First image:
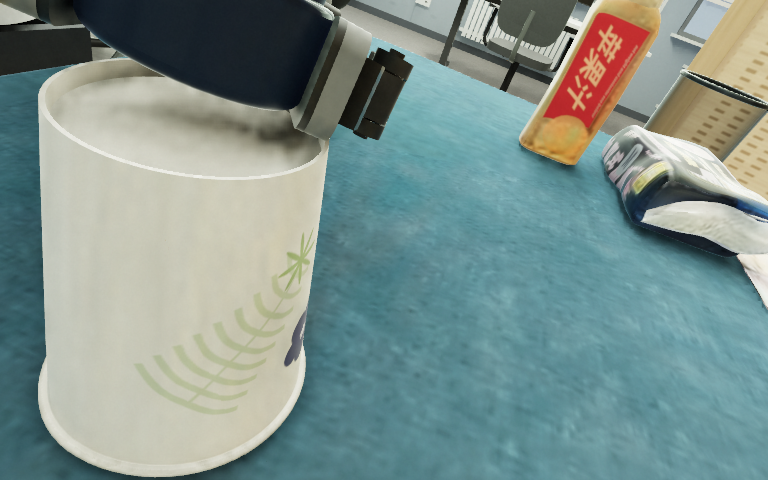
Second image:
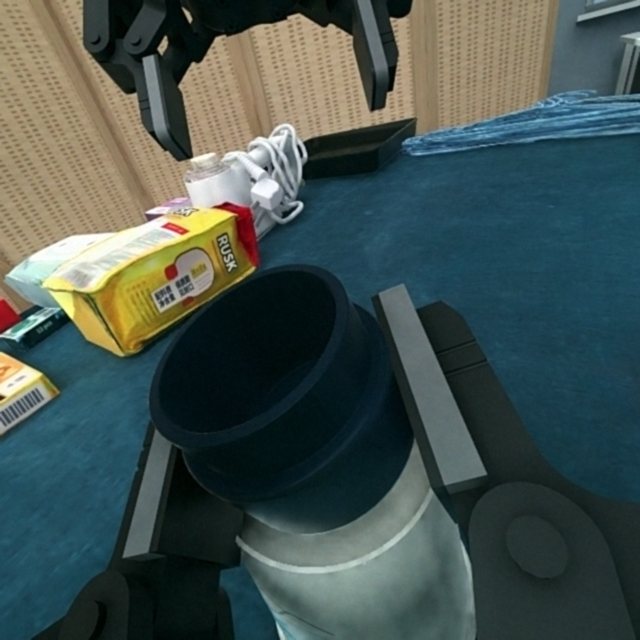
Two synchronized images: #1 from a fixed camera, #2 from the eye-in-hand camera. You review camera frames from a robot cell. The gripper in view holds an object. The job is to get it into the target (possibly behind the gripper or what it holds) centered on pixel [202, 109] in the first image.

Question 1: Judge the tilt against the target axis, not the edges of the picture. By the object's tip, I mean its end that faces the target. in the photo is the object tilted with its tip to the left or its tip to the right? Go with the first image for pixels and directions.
left
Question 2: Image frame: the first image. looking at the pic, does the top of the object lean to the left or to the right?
right
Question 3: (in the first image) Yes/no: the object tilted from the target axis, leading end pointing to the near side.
yes
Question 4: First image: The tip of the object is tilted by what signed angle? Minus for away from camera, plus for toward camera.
+6°
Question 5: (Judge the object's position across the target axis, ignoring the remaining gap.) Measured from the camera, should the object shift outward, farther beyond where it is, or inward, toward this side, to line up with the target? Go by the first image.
Inward
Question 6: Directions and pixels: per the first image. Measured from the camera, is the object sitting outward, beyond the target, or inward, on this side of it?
Outward
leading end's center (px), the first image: (198, 63)
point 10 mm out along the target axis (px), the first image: (205, 60)
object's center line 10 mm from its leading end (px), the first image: (213, 12)
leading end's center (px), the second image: (321, 427)
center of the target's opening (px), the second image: (322, 440)
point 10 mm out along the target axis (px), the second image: (312, 413)
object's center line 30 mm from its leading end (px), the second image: (246, 341)
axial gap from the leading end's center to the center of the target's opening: 8.2 mm
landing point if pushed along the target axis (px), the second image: (329, 449)
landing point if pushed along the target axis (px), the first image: (196, 102)
